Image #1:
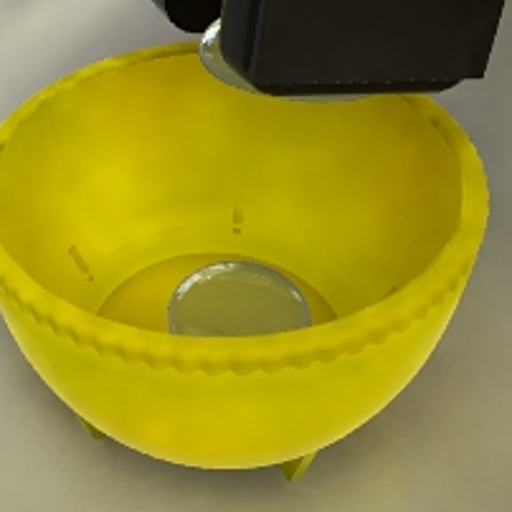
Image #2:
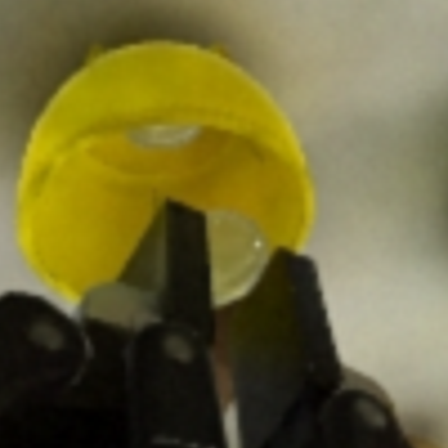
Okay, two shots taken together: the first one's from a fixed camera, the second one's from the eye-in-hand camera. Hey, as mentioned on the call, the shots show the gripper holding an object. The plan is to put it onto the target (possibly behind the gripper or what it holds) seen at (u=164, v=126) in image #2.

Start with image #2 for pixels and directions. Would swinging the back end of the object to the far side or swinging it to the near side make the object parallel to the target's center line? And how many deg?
14.7° to the far side
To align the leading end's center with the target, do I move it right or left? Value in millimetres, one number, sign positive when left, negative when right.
6
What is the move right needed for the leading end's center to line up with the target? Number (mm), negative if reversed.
-6
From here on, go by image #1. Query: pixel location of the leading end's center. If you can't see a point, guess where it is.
[294, 77]
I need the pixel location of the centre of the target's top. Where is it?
[239, 291]
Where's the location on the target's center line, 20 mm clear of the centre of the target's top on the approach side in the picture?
[241, 178]
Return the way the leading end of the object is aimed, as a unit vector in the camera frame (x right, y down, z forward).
[-0.04, 0.88, 0.48]
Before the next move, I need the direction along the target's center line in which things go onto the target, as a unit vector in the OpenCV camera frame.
[0.13, 0.76, 0.63]
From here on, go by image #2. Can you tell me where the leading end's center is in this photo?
[214, 250]
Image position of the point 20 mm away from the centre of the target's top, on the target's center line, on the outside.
[173, 194]
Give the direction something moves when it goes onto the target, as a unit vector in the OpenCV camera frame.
[-0.19, -0.70, 0.69]
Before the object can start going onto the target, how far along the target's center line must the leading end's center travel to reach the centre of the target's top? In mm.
36 mm
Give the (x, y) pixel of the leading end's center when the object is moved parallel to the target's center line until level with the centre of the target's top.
[193, 123]
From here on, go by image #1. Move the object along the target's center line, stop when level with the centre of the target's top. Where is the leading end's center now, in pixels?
[277, 312]
